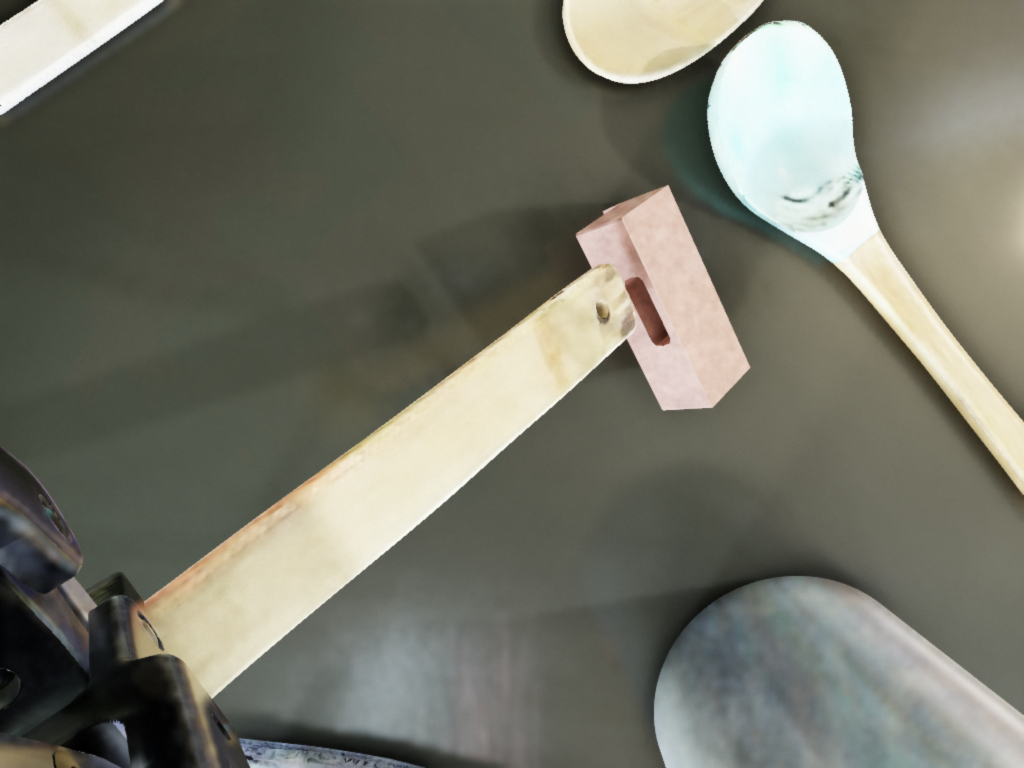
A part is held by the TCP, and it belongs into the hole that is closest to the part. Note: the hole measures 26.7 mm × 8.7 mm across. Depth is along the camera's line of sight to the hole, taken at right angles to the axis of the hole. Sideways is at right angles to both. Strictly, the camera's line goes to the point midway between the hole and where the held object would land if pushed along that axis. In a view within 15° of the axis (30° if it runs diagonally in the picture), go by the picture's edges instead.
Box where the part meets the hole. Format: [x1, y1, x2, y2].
[370, 90, 760, 480]
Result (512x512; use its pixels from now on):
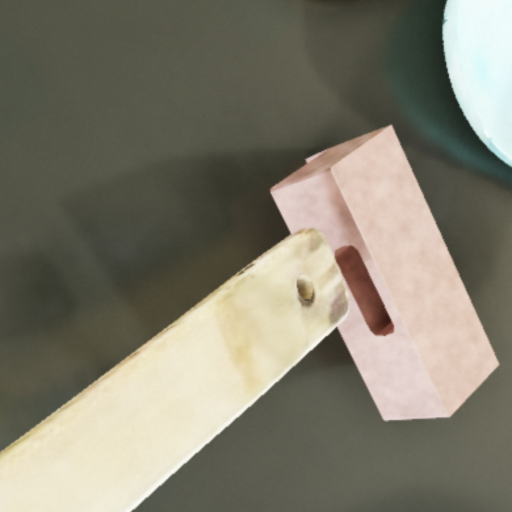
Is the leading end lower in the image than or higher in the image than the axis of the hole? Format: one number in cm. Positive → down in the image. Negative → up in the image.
-1.0
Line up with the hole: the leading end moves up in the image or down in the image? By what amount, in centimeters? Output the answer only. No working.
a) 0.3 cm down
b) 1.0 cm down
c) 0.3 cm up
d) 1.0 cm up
b
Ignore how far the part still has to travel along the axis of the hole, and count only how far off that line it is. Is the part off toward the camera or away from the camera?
toward the camera
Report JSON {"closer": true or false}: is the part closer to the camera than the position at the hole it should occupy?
{"closer": true}
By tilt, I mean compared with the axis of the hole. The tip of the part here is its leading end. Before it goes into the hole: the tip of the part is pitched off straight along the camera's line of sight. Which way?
Away from the lens
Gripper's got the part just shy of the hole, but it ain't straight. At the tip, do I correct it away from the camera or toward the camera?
Toward
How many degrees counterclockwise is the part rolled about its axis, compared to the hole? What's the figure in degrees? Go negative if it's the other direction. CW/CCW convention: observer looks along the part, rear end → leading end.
-3.0
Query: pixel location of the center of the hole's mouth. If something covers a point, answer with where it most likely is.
[364, 291]
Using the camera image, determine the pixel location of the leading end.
[330, 267]
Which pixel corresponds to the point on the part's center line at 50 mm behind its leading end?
[218, 357]
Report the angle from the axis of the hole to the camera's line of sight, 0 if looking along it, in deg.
46.7°
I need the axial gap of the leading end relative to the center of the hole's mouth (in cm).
0.9 cm
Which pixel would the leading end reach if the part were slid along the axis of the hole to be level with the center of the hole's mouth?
[351, 250]
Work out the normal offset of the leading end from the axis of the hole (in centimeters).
1.2 cm
